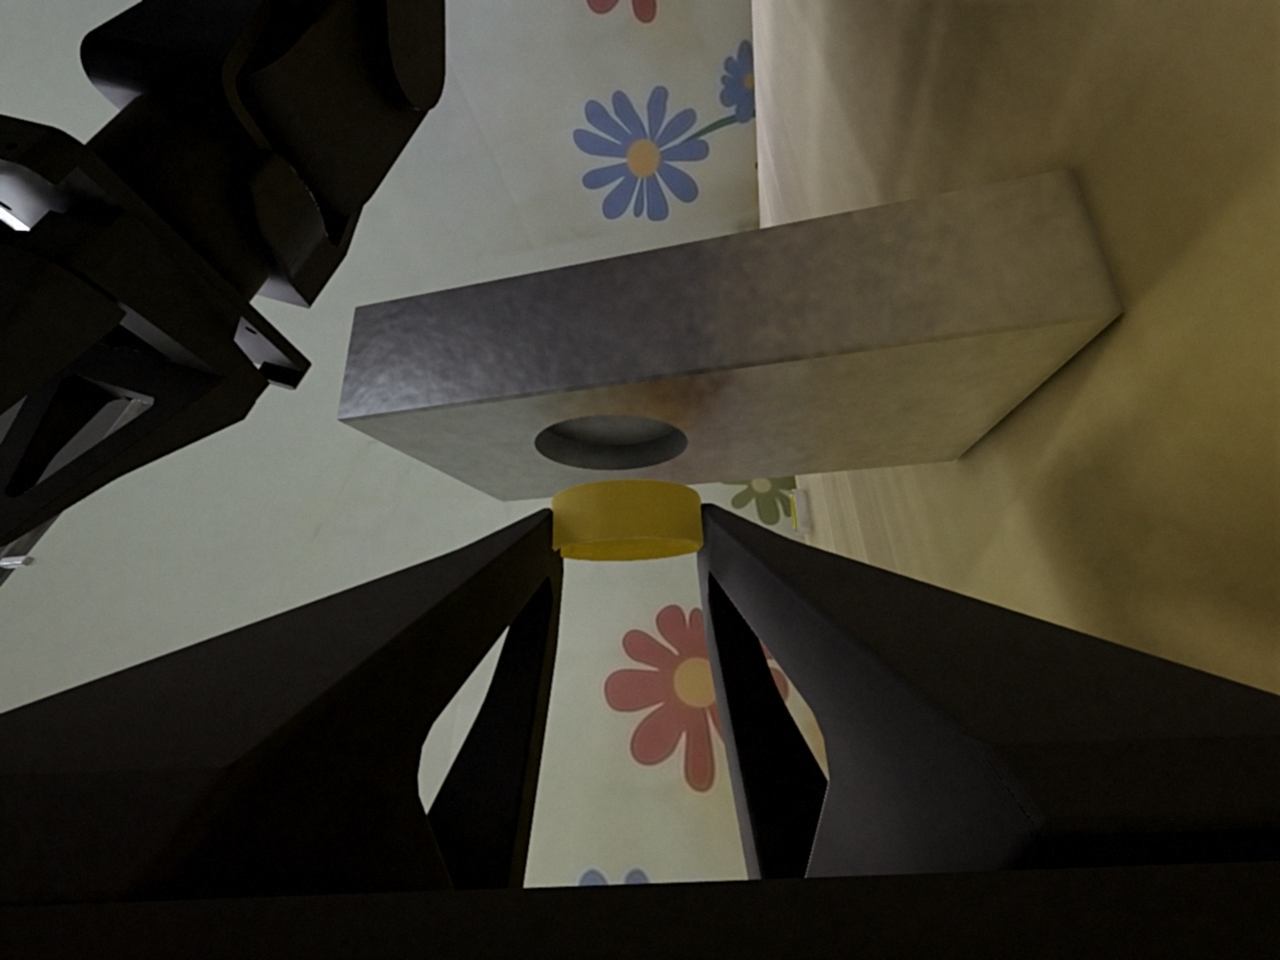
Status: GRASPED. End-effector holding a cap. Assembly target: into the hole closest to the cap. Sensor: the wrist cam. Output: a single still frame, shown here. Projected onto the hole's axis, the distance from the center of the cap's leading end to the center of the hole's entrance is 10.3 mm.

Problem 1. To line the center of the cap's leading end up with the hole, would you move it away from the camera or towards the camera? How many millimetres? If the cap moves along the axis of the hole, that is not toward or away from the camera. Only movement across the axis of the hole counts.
Towards, 1.8 mm

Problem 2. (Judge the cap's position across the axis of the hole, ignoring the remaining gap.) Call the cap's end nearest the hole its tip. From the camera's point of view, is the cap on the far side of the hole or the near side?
The far side

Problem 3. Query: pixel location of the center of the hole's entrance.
(611, 446)

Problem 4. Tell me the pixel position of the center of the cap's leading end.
(625, 498)

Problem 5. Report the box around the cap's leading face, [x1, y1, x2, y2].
[549, 476, 700, 515]

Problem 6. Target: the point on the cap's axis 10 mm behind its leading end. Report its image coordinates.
(627, 549)

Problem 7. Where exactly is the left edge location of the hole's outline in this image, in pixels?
(535, 447)

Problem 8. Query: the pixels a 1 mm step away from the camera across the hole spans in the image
1.8

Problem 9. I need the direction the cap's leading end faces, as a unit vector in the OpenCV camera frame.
[-0.04, -0.96, 0.29]

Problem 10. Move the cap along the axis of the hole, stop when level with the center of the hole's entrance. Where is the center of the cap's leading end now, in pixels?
(624, 449)
